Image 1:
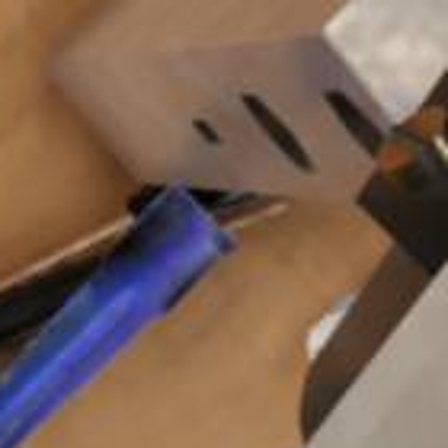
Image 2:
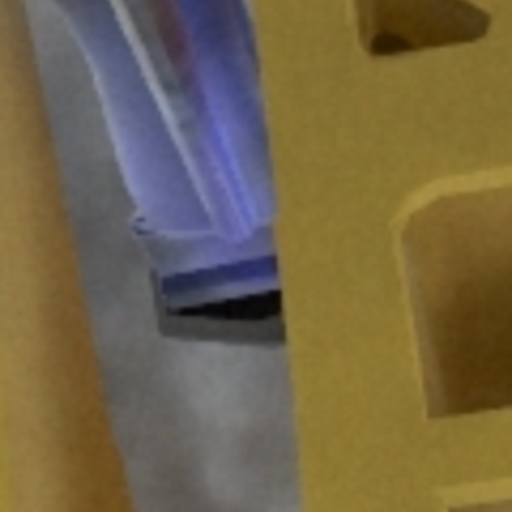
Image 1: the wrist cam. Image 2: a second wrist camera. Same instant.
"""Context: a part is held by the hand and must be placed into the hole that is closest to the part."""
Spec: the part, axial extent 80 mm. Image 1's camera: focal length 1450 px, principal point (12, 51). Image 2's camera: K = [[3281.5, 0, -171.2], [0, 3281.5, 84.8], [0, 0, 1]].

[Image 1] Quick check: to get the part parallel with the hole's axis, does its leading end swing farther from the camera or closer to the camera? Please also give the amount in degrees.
17° farther

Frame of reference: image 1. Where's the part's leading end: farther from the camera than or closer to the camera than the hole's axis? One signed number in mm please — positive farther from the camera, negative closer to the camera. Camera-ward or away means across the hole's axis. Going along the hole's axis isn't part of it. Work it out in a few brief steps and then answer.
Leading end at (206, 212), hole at (278, 133)
Gap along the axis ≈ 13.9 mm
Pushed straight in, it lands at (277, 138)
Its miss has a component of 5.4 px farther from the camera
Scale that way ≈ 2.72 px/mm
Offset = 5.4 / 2.72 = 2.0 mm
Answer: 2.0
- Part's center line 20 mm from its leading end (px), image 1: (98, 323)
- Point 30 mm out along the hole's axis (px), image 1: (122, 296)
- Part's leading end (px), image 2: (260, 268)
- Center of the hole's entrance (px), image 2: (271, 288)
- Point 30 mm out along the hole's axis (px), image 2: (298, 304)
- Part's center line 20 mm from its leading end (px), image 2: (222, 176)
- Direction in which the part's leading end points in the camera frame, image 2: [0.22, 0.29, 0.93]
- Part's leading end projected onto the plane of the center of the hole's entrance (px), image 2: (250, 263)
